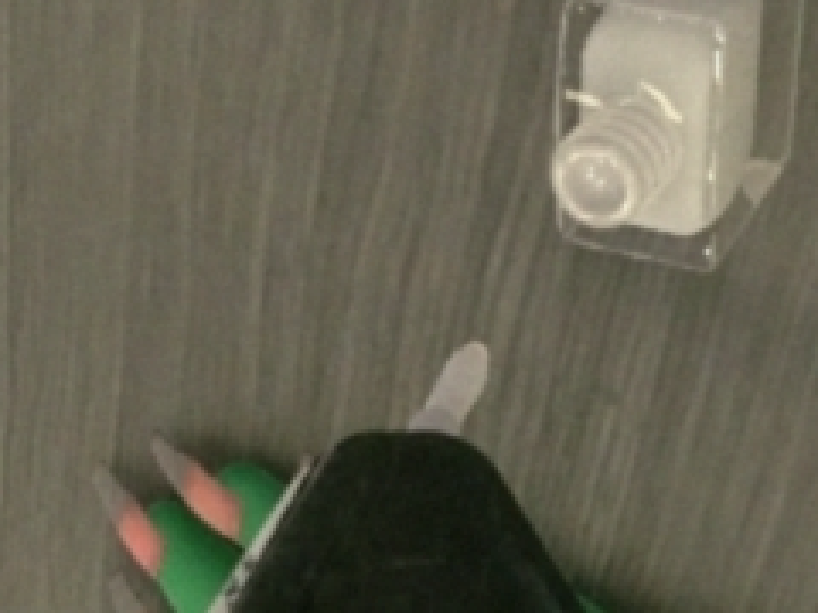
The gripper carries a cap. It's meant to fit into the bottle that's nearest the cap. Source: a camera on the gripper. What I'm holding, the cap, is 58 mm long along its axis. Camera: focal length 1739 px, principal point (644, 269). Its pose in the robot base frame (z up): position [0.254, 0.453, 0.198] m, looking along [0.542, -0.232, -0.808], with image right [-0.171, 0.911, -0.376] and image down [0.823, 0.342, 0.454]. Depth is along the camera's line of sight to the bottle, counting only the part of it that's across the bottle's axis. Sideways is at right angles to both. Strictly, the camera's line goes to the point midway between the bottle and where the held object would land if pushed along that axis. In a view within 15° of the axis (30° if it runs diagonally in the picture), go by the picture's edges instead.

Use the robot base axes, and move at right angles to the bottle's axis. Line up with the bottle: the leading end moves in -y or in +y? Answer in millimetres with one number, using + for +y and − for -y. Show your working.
Move right ≈ -3.0 mm, along [0.46, 0.89, 0.00]
Move away from the camera ≈ -0.9 mm, along [0.89, -0.46, 0.00]
y: -3.0 × 0.89 + -0.9 × -0.46 = -2.3 mm
Final answer: -2.3
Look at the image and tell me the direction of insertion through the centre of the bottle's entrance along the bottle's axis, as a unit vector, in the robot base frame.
[0.00, 0.00, -1.00]
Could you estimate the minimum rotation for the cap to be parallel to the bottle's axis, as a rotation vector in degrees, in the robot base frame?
[9, 0, 0]
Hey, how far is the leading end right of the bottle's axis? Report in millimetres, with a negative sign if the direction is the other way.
3.0
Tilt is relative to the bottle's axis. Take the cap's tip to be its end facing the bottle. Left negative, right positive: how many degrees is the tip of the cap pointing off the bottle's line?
-8°
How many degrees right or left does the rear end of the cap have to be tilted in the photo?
8° left.
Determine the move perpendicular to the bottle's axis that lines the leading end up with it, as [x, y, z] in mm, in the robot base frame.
[-2.2, -2.2, 0.0]
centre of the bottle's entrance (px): (593, 186)
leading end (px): (478, 352)
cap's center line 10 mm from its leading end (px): (444, 412)
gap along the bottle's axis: 31.3 mm
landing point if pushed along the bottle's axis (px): (608, 210)
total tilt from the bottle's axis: 9°
